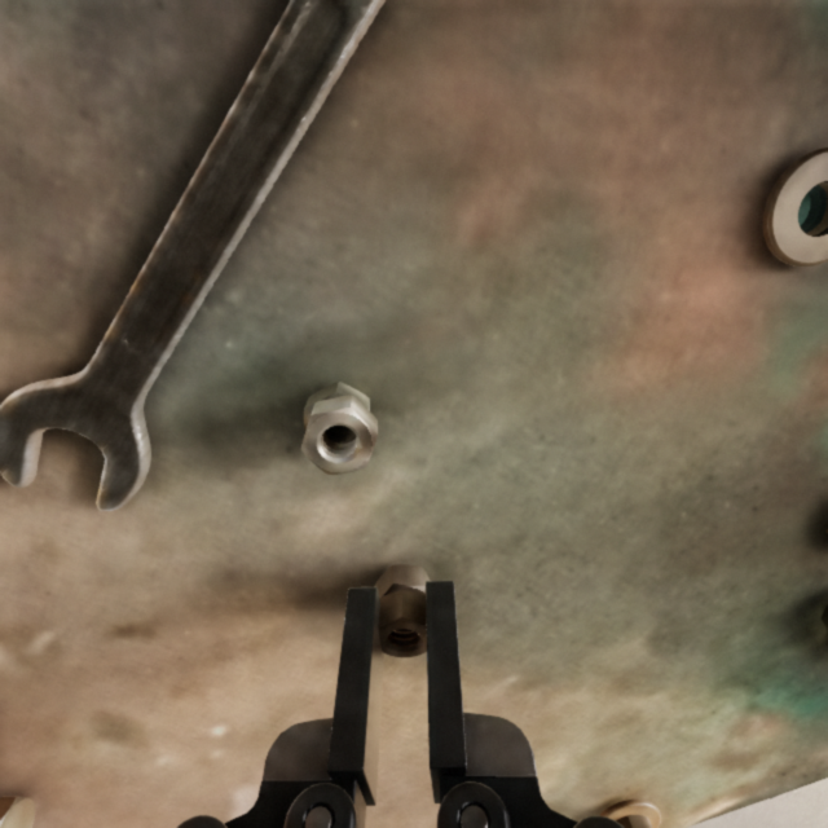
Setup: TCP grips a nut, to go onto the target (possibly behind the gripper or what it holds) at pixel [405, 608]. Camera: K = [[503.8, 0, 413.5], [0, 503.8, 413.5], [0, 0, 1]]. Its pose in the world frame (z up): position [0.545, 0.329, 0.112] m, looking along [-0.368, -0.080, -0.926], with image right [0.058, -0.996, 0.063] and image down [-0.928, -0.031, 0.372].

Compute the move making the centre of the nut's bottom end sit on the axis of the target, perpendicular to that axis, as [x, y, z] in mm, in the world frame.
[-3.3, -0.6, 0.0]
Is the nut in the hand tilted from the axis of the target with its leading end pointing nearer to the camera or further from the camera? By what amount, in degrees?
11 deg nearer
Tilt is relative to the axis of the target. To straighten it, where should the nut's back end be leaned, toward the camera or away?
It should be leaned toward the camera.
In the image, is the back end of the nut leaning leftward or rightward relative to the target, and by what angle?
Leftward, 4°
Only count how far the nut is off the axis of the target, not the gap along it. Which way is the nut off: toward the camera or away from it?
Toward the camera, 3 mm.
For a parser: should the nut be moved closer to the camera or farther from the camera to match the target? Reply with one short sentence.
It should be moved farther from the camera.
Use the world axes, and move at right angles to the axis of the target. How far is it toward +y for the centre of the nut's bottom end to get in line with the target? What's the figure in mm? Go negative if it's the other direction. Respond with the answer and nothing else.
-1
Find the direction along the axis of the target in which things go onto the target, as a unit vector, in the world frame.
[0.00, 0.00, -1.00]
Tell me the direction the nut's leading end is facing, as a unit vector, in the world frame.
[0.20, -0.05, -0.98]
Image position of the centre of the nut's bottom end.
(404,608)
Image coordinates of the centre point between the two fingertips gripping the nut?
(404,610)
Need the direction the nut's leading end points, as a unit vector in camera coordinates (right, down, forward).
[0.00, -0.54, 0.84]
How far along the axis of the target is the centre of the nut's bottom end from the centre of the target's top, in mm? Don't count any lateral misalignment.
4 mm
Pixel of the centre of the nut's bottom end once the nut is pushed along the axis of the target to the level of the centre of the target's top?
(403,598)
